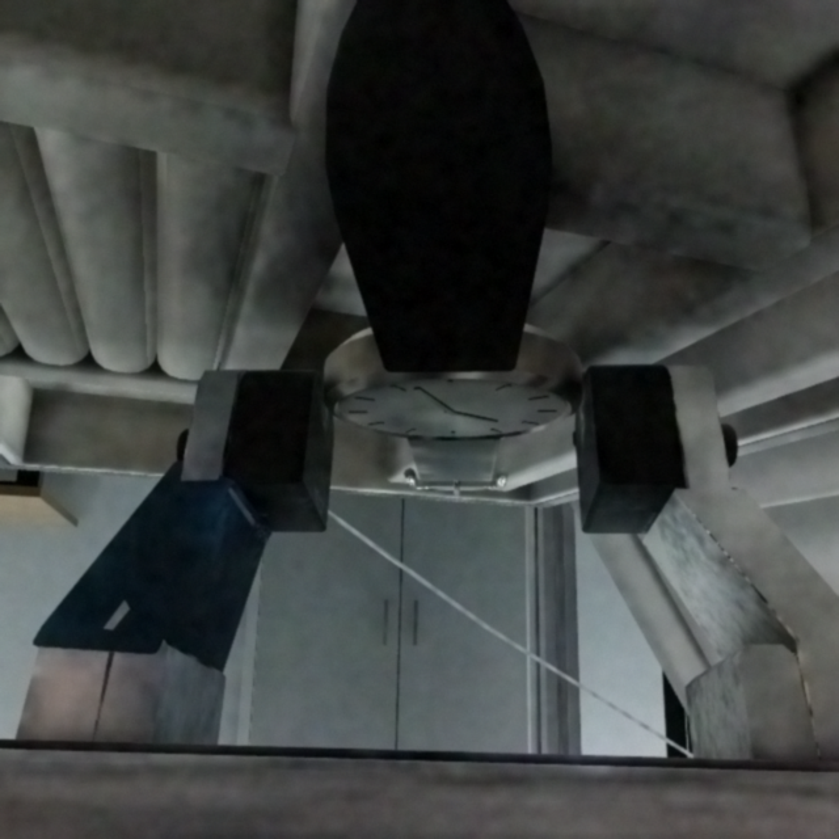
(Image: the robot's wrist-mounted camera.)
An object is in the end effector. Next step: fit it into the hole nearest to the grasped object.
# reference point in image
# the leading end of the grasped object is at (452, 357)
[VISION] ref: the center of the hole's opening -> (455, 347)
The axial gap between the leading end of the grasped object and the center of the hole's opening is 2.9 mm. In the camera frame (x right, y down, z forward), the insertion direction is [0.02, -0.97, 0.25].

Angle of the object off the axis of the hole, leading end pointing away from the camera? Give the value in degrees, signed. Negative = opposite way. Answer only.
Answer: 0
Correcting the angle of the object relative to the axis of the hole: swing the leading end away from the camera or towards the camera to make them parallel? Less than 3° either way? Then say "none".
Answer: none
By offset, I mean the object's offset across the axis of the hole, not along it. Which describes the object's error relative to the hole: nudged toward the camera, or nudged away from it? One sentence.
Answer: It's nudged toward the camera.
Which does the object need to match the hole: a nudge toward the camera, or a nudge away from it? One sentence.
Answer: It needs a nudge away from the camera.
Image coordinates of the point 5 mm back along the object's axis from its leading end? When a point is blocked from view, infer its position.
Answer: (452, 392)
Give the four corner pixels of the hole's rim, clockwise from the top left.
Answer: (366, 196), (754, 273), (497, 418), (267, 393)
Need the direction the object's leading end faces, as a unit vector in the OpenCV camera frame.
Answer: [0.01, -0.97, 0.25]
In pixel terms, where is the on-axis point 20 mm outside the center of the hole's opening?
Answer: (453, 485)
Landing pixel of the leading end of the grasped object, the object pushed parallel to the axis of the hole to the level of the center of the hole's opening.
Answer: (452, 338)
